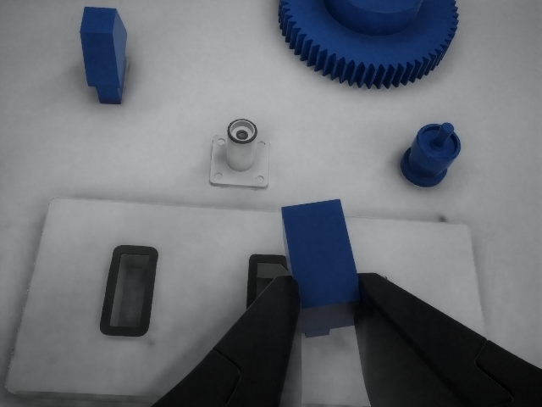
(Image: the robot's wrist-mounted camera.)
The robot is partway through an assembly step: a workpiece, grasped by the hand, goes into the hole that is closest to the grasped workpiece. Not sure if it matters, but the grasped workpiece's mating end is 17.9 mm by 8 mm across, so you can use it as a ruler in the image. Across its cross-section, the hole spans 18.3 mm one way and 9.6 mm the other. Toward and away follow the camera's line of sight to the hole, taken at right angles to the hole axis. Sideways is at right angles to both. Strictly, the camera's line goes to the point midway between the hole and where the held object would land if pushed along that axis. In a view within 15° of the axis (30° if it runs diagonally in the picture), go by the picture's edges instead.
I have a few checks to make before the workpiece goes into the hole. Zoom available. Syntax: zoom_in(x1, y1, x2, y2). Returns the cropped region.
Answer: zoom_in(180, 187, 400, 407)
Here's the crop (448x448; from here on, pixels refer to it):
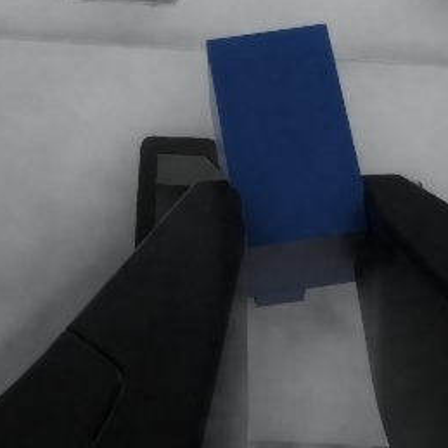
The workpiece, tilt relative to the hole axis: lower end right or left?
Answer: right
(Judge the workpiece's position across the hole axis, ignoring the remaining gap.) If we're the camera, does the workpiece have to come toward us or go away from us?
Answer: away from us
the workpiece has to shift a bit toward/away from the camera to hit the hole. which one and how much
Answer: away, 1.2 mm
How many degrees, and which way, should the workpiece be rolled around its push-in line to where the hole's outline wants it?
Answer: 8° clockwise.
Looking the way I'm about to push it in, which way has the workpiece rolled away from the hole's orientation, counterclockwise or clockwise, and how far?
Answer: Counterclockwise, 8°.
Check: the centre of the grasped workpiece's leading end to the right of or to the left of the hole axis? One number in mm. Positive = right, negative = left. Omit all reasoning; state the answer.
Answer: 9.4
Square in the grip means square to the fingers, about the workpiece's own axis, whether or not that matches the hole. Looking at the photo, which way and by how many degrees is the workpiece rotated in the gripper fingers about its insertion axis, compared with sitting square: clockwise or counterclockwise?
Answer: counterclockwise, 6°
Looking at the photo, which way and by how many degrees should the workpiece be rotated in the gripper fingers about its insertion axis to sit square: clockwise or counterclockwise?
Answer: clockwise, 6°
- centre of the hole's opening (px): [193, 222]
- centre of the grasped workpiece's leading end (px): [277, 225]
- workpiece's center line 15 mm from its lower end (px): [282, 178]
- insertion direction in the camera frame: [-0.09, 0.47, 0.88]
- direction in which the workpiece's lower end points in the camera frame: [0.04, 0.47, 0.88]
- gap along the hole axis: 13.3 mm
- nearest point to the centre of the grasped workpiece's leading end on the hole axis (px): [204, 185]
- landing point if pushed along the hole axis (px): [260, 259]
